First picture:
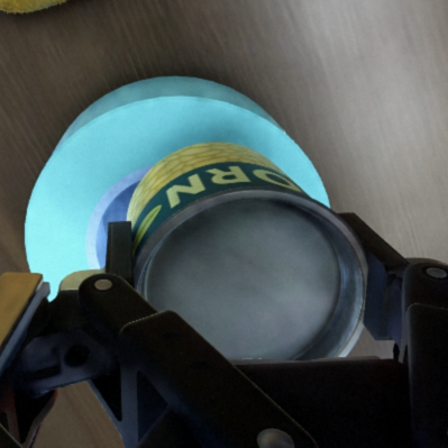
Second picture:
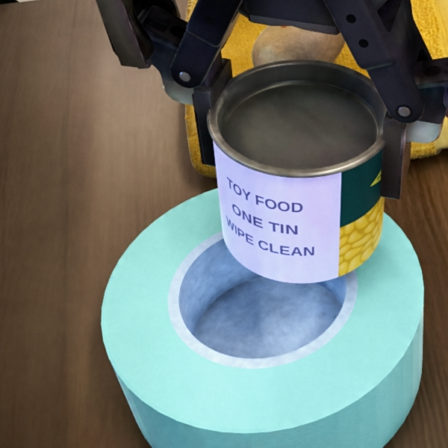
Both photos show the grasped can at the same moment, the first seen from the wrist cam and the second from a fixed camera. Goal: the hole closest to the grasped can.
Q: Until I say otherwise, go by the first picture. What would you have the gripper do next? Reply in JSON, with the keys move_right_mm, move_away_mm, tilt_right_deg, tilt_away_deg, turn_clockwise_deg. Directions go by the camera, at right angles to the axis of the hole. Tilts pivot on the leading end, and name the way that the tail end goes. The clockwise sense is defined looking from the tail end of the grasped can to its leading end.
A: {"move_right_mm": -15.6, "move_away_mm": 17.9, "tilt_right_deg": -4, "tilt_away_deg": 2, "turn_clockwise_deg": 0}
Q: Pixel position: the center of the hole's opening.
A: (175, 247)
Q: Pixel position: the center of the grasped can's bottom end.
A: (211, 224)
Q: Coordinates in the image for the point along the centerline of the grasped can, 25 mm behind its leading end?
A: (225, 253)
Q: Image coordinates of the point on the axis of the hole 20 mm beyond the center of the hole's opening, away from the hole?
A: (177, 272)
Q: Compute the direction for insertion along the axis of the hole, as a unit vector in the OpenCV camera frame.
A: [0.07, -0.35, 0.94]
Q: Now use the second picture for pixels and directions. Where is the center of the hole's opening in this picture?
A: (262, 288)
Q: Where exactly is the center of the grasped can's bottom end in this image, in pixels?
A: (302, 224)
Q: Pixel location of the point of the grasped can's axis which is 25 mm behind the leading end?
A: (302, 177)
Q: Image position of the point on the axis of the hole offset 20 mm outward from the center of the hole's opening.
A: (256, 255)
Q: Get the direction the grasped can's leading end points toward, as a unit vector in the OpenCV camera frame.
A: [-0.03, 0.72, 0.70]
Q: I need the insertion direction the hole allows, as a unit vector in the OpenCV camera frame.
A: [0.05, 0.70, 0.72]
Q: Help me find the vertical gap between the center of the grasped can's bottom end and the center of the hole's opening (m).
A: 0.020
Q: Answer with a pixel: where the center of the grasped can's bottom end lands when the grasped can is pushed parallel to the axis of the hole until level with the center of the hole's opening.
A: (306, 256)
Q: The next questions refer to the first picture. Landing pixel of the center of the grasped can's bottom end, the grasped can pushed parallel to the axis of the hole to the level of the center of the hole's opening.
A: (206, 203)
